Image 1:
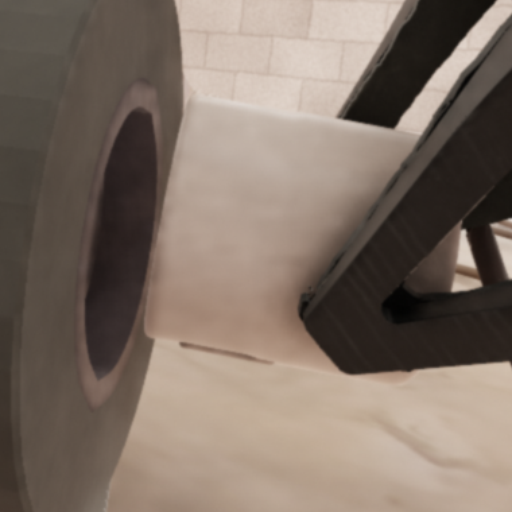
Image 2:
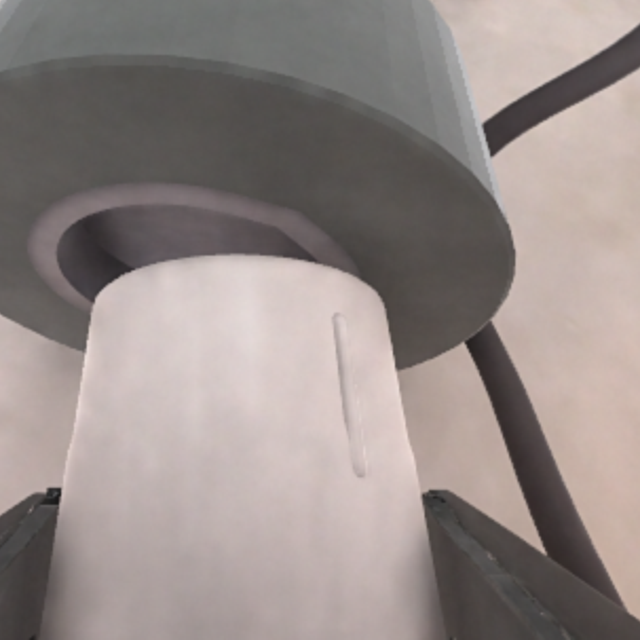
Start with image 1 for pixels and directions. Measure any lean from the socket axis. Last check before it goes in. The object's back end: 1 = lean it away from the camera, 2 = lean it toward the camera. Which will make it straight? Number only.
2

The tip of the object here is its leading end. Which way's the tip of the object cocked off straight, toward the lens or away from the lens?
Toward

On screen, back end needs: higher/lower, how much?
Higher, 3°

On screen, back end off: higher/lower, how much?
Lower, 3°

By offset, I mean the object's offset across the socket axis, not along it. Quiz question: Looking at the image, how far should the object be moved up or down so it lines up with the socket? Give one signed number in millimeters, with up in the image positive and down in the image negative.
-5 mm

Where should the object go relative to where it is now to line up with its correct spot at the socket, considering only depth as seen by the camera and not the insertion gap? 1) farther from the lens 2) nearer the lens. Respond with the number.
2

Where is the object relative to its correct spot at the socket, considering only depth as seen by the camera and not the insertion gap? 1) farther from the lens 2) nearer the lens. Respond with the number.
1
